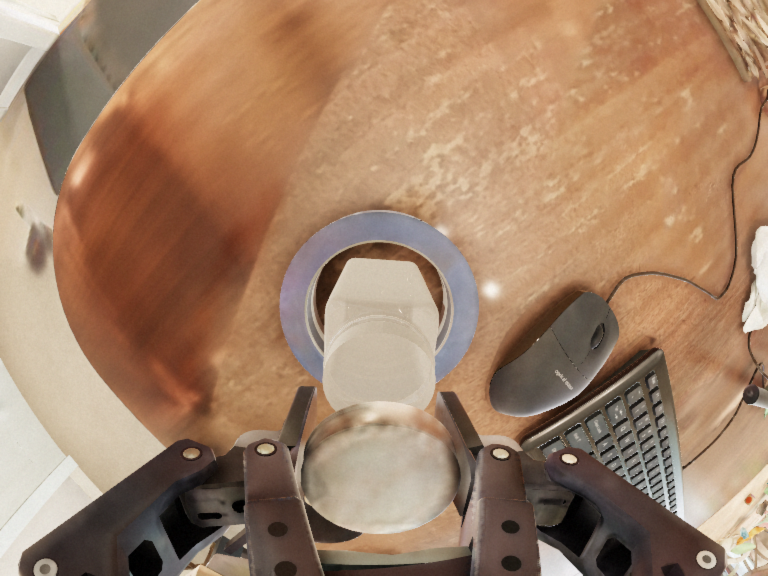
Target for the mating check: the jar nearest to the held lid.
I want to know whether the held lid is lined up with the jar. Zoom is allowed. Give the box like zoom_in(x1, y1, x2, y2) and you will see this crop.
zoom_in(250, 240, 570, 560)
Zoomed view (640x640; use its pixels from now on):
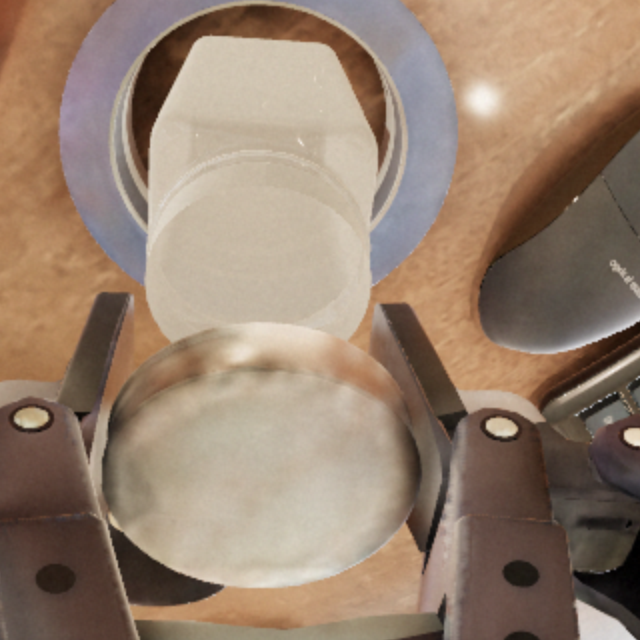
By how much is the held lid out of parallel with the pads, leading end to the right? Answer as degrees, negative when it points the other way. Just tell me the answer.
2
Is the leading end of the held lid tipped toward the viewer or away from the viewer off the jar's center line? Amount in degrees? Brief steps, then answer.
If it were straight, the held lid would be seen about 45° from end-on
It's seen about 41° from end-on
Its back end leans 45 - 41 = 4° toward the viewer, so its leading end points away from the viewer
Answer: 4° away
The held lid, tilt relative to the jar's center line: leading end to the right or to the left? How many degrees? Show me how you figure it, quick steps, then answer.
Leading end at (260, 448)
10 mm back along its center line: (260, 493)
If it were straight, that would be at (260, 496)
The difference has a component of 0.5 px to the right
At about 7.34 px/mm, that's 0.5 / 7.34 = 0.1 mm
Its back end leans asin(0.1 / 10) = 1° that way, so its leading end points to the left
Answer: 1° left
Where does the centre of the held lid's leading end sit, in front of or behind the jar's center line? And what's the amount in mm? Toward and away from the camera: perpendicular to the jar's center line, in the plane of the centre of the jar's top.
16.6 mm behind
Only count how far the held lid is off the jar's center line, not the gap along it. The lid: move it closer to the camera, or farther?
Closer
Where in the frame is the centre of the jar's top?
(257, 290)
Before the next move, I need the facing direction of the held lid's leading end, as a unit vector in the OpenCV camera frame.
[-0.02, -0.20, 0.98]
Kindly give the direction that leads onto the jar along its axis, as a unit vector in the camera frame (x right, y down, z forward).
[-0.01, -0.26, 0.96]
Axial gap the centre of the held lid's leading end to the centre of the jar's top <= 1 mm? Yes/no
no
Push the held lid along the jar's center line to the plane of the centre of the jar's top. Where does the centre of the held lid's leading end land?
(260, 372)
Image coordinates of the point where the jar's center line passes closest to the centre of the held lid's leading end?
(257, 362)
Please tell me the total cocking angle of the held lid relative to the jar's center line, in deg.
4
